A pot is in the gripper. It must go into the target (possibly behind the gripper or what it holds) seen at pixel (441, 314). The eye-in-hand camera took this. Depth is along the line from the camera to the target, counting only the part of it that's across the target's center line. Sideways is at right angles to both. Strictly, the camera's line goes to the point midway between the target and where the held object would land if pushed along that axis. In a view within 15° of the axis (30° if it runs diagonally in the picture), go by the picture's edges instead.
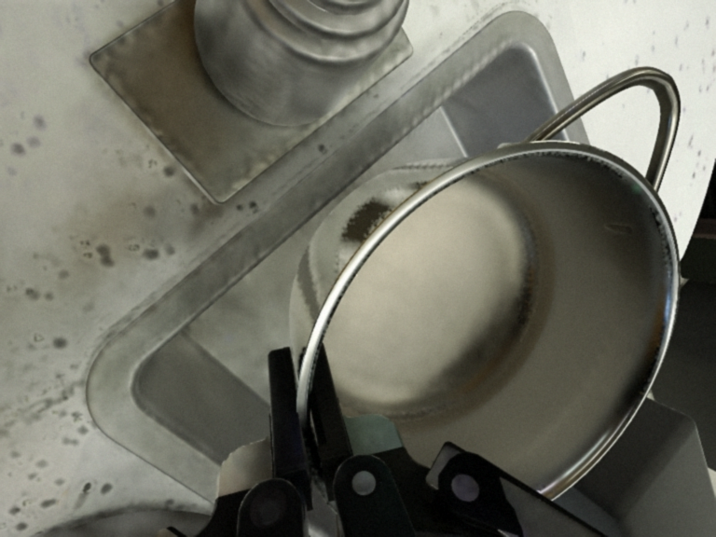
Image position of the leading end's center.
[420, 297]

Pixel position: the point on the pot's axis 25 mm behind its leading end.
[450, 321]

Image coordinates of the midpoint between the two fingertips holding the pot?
[299, 366]

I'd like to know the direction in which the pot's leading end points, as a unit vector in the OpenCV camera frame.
[-0.31, -0.30, 0.90]

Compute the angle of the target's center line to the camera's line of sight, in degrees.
41

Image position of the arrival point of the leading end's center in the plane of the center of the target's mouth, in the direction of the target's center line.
[410, 292]

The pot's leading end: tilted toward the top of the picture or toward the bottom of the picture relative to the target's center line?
Up

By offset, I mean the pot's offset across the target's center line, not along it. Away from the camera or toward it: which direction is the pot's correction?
Away from the camera.

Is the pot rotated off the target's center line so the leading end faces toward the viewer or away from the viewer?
Away

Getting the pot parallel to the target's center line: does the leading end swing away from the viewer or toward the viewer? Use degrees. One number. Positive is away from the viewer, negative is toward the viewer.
-2
